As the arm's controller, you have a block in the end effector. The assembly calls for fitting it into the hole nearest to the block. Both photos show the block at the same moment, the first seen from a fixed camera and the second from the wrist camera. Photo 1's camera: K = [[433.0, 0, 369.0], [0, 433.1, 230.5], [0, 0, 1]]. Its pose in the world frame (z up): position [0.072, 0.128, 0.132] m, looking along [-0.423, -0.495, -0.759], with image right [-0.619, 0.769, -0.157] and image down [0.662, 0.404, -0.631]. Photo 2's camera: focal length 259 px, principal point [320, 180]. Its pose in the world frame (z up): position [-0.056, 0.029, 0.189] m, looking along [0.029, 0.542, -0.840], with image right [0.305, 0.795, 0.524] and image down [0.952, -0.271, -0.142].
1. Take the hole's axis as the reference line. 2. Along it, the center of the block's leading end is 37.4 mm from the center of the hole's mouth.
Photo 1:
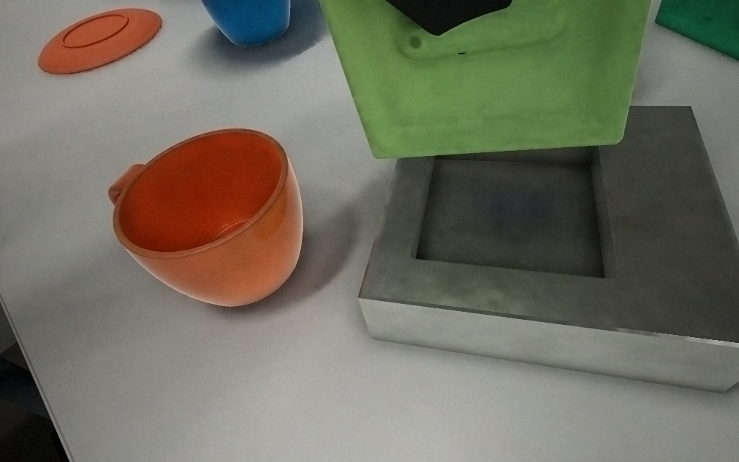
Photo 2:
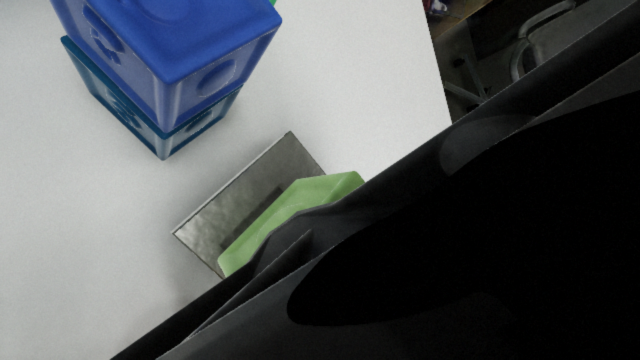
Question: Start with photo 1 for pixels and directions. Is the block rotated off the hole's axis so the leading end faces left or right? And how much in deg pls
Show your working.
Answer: Leading end at [490, 86]
10 mm back along its center line: [487, 50]
If it were straight, that would be at [492, 50]
The difference has a component of 4.9 px left
At about 4.21 px/mm, that's 4.9 / 4.21 = 1.2 mm
Its rear end leans asin(1.2 / 10) = 7° that way, so its leading end points right
Final answer: Right, 7 degrees

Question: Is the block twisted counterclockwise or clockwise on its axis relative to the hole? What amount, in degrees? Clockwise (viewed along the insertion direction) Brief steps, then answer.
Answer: Across its leading end, its midline runs from [390, 97] to [607, 72]
Matched to the hole, that would run from [391, 96] to [607, 73]
So it's rolled about 1° counterclockwise
Final answer: Counterclockwise, 1 degree

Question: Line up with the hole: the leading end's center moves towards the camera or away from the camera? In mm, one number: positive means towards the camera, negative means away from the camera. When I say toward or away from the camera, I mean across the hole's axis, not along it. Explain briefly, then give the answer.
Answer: Photo 1: leading end at [490, 86], hole at [509, 196]
Photo 2: leading end at [295, 251], hole at [281, 240]
Let g be the gap along the axis, d the offset away from photo 1's camera, and s the offset to the right in photo 1
s ≈ -8.3 mm
In photo 1 it looks 28.3 mm out along the axis: 0.69 g + 0.72 d + 0.03 s = 28.3
In photo 2 it looks 7.9 mm out along the axis: 0.4 g - 0.74 d + 0.53 s = 7.9
Solving: g = 37.5 mm, d = 3.7 mm
Final answer: 3.7

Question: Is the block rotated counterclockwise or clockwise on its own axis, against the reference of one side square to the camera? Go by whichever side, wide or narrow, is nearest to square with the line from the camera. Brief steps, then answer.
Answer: Across its leading end, its midline runs from [390, 97] to [607, 72]
Square to the camera, that would run from [389, 102] to [606, 66]
So it's rolled about 5° clockwise
Final answer: Clockwise

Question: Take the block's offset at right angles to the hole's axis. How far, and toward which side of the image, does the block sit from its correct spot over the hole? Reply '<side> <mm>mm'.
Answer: left 8.3mm
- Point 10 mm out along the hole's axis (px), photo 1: [512, 173]
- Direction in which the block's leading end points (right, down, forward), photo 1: [0.27, 0.62, 0.74]
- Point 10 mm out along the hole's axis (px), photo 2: [288, 241]
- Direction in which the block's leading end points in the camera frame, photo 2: [-0.46, 0.05, 0.88]
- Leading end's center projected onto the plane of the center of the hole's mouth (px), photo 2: [269, 246]
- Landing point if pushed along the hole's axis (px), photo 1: [484, 187]
